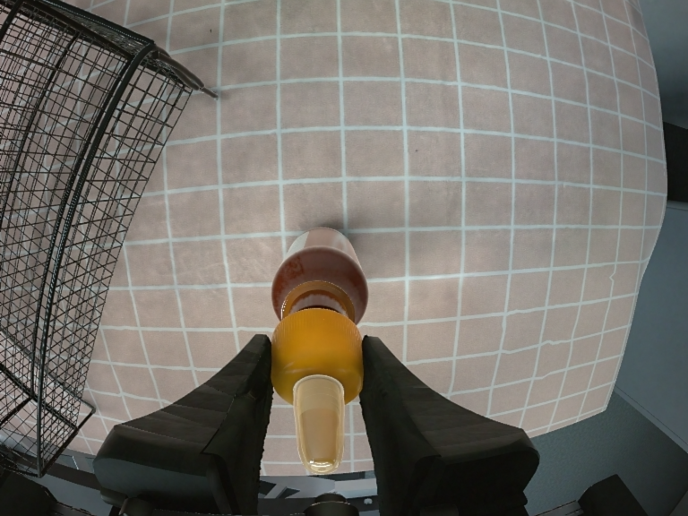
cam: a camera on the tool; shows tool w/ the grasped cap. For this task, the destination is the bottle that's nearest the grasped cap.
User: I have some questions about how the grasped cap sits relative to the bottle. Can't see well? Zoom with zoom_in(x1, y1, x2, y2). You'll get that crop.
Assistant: zoom_in(190, 246, 460, 516)
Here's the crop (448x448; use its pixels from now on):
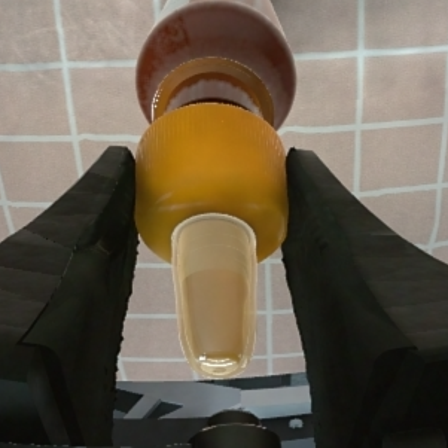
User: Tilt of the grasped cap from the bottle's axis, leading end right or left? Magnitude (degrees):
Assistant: left, 2°
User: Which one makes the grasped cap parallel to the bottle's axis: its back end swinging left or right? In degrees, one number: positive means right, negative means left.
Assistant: -2
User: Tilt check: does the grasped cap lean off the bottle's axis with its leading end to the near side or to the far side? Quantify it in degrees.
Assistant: near side, 16°
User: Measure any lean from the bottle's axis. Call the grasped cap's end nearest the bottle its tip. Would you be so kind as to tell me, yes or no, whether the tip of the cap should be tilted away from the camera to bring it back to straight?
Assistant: Yes
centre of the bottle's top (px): (212, 148)
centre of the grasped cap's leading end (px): (210, 161)
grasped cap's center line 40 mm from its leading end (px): (212, 321)
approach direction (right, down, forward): [-0.05, -0.21, 0.98]
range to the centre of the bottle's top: 12.8 cm
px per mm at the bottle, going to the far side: 4.0
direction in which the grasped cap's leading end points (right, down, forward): [-0.06, -0.47, 0.88]
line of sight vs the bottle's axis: 25°
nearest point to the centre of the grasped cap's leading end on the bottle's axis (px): (212, 160)
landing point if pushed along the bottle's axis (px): (211, 148)
